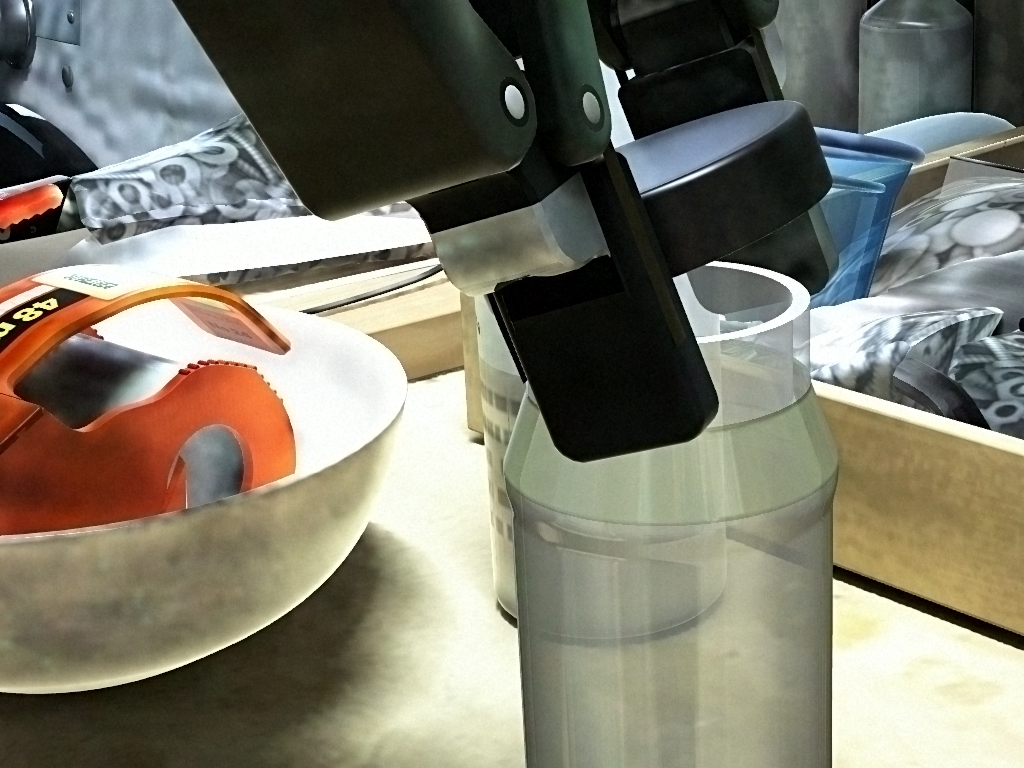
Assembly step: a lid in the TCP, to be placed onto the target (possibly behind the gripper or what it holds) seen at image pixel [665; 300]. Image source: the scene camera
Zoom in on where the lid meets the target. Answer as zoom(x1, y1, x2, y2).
zoom(350, 60, 910, 620)
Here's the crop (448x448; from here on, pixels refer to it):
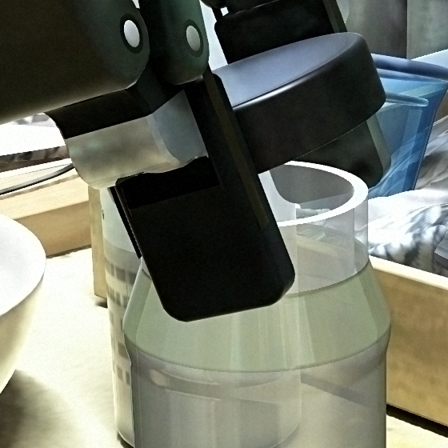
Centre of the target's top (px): [252, 192]
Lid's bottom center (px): [247, 147]
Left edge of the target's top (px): [136, 195]
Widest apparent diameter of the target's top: 230 px
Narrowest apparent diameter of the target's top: 68 px
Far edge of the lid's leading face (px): [250, 120]
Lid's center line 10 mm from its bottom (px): [226, 93]
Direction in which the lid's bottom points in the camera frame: [0.36, 0.91, 0.22]
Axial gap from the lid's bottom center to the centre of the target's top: 9 mm
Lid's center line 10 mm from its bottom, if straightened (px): [245, 90]
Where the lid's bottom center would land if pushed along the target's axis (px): [249, 199]
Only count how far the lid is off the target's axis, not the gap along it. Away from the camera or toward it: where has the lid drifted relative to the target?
Toward it
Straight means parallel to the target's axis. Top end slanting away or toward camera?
away
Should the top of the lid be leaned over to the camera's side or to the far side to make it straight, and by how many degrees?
To the camera's side, 5 degrees.
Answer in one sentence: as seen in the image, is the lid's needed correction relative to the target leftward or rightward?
Its needed correction is rightward.
